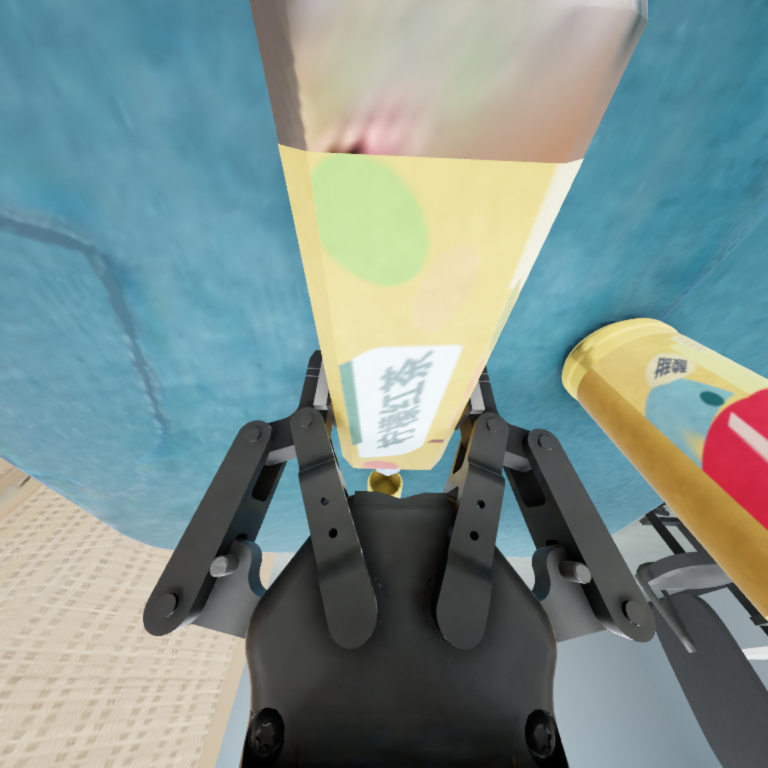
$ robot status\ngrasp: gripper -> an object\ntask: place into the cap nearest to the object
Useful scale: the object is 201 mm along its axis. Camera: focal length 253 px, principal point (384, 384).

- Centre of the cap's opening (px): (385, 481)
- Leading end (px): (387, 460)
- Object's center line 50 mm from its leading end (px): (391, 427)
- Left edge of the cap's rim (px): (369, 479)
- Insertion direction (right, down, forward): [-0.05, 0.78, 0.63]
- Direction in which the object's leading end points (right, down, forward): [-0.03, 0.65, 0.76]
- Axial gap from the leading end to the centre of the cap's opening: 24.2 mm
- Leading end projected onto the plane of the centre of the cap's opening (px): (386, 477)
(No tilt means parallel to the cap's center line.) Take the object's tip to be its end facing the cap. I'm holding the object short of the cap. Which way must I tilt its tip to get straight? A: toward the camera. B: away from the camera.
A
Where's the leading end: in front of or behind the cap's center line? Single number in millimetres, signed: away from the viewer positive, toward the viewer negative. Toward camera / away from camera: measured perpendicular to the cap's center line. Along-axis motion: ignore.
3.3
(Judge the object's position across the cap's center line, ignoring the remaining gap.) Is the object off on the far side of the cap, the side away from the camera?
Yes
